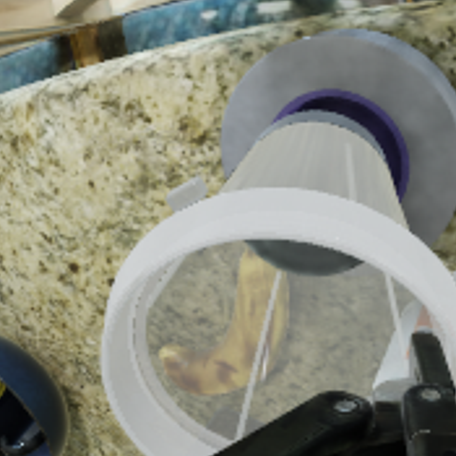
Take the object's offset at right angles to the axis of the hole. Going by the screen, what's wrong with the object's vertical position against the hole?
It's high

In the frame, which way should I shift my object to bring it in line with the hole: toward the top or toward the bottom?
bottom

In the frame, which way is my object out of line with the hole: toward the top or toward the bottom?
top

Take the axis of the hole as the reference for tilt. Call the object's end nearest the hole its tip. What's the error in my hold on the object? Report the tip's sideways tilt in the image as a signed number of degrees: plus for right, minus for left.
-16°

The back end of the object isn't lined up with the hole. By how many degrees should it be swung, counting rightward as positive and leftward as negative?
-16°
